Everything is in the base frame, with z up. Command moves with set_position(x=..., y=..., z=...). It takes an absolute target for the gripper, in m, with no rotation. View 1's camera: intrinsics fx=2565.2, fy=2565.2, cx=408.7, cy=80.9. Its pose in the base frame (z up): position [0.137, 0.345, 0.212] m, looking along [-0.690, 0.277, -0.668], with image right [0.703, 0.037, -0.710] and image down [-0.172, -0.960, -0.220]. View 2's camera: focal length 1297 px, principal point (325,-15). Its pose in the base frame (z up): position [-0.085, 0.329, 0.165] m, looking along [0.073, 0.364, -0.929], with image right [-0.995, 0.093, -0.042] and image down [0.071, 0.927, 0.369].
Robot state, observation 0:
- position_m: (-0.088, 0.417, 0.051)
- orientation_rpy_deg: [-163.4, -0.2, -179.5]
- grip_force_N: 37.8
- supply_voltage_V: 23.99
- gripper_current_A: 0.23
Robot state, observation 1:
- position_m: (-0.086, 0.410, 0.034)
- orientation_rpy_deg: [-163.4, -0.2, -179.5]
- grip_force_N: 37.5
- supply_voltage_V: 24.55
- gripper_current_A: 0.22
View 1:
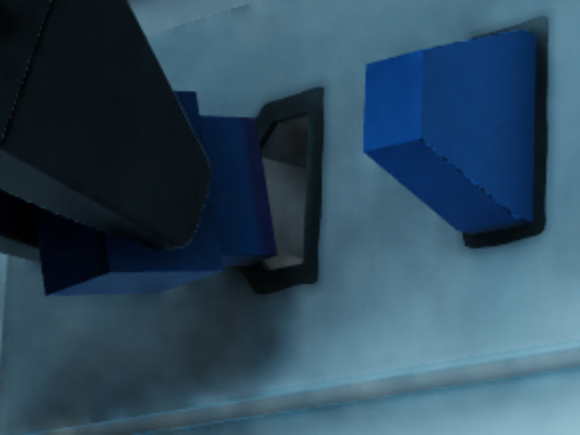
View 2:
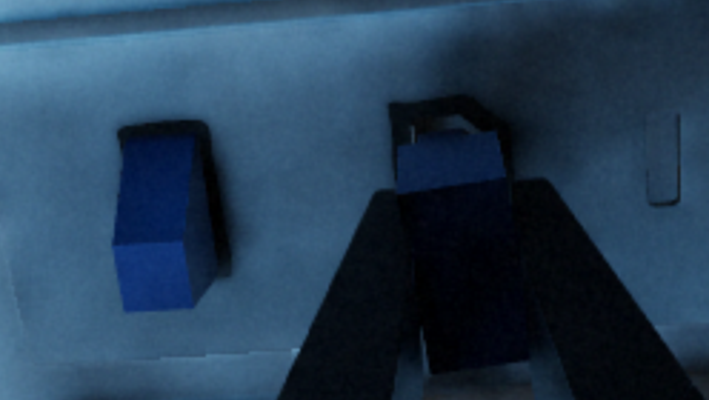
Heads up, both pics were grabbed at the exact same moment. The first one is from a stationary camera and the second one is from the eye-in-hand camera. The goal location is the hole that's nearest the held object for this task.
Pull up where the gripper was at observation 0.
(-0.088, 0.417, 0.051)

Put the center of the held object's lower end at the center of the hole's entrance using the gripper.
set_position(x=-0.086, y=0.411, z=0.029)

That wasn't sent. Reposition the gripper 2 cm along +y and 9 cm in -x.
set_position(x=-0.176, y=0.430, z=0.034)

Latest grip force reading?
37.5 N
